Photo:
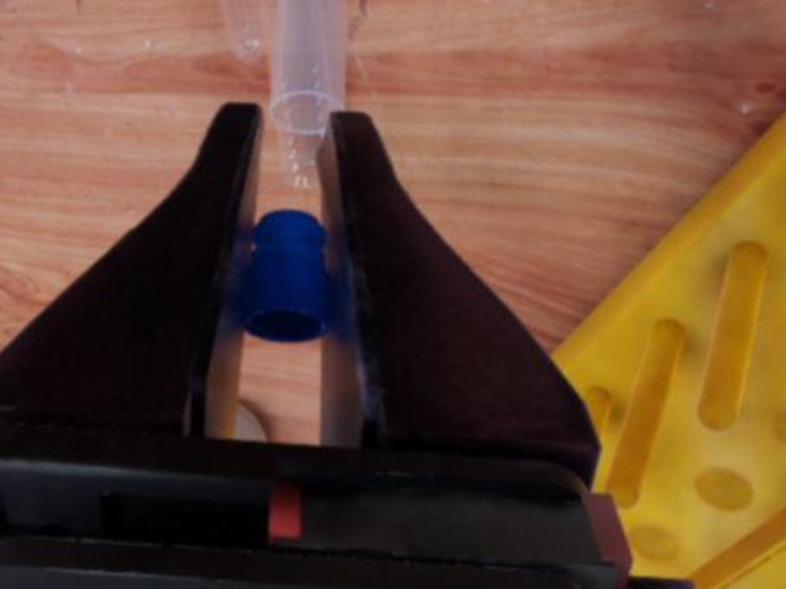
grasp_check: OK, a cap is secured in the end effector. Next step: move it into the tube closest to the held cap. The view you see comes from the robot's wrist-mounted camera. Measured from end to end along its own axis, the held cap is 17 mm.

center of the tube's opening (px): (306,113)
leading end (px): (289,223)
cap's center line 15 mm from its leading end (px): (285,315)
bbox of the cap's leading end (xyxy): [253, 206, 325, 240]
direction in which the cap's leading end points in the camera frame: [0.07, -0.87, 0.49]
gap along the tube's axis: 20.1 mm
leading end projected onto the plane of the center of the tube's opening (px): (294,112)
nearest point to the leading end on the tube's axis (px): (302,225)
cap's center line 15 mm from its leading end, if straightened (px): (284,316)

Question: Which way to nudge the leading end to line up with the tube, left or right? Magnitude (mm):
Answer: right, 2.0 mm

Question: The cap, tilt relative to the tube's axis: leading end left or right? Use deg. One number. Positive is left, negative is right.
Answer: +1
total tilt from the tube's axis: 1 degree
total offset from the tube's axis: 2.0 mm
